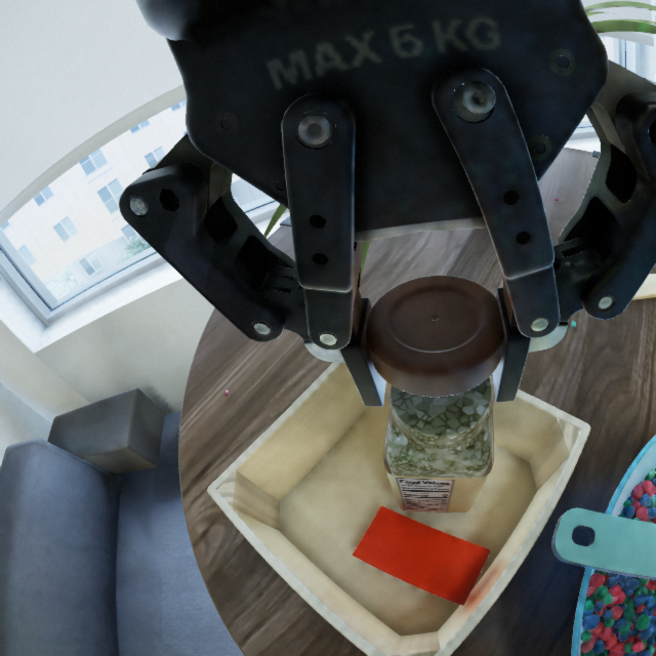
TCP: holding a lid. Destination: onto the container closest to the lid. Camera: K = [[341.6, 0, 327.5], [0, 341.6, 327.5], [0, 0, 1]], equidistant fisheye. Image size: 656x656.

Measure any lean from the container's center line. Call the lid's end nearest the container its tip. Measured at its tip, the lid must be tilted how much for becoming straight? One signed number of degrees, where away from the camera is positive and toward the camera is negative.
+3.6°

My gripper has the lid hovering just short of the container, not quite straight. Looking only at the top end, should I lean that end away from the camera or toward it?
Toward the camera.

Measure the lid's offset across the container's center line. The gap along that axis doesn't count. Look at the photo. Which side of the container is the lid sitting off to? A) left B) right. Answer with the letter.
A

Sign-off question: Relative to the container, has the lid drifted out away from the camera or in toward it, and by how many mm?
Out away from the camera, 12.3 mm

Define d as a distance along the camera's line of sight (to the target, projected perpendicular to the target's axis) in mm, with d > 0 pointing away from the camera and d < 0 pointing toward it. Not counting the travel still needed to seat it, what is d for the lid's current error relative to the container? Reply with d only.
12.3
